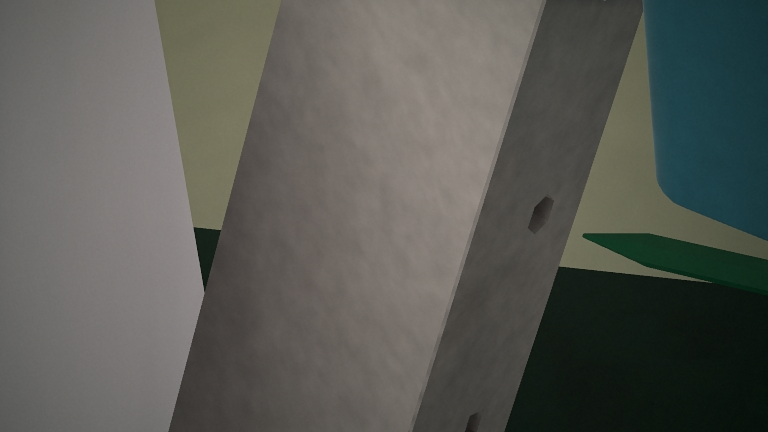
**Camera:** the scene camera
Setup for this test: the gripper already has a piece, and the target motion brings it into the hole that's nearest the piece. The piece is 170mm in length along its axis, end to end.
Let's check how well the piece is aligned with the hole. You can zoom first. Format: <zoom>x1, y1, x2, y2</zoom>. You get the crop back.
<zoom>520, 110, 730, 320</zoom>
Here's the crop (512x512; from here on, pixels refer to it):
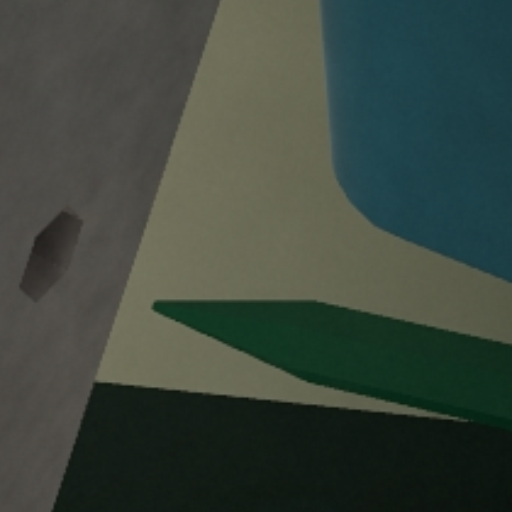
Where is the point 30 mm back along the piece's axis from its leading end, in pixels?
(437, 370)
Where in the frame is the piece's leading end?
(155, 305)
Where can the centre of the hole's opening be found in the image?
(51, 254)
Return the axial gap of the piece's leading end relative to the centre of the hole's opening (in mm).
9.6 mm
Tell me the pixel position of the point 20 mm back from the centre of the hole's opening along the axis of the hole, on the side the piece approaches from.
(243, 350)
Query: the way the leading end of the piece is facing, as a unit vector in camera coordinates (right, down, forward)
[-0.72, -0.17, 0.67]
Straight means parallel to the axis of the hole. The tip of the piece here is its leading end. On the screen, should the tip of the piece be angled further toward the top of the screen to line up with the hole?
Yes
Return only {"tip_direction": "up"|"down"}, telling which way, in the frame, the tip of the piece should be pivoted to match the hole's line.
{"tip_direction": "up"}
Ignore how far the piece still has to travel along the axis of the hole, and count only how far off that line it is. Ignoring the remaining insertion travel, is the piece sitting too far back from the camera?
Yes.
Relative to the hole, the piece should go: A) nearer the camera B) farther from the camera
A
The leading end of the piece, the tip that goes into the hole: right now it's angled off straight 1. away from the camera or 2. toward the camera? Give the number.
1
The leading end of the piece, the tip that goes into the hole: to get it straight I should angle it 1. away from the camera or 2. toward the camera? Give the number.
2
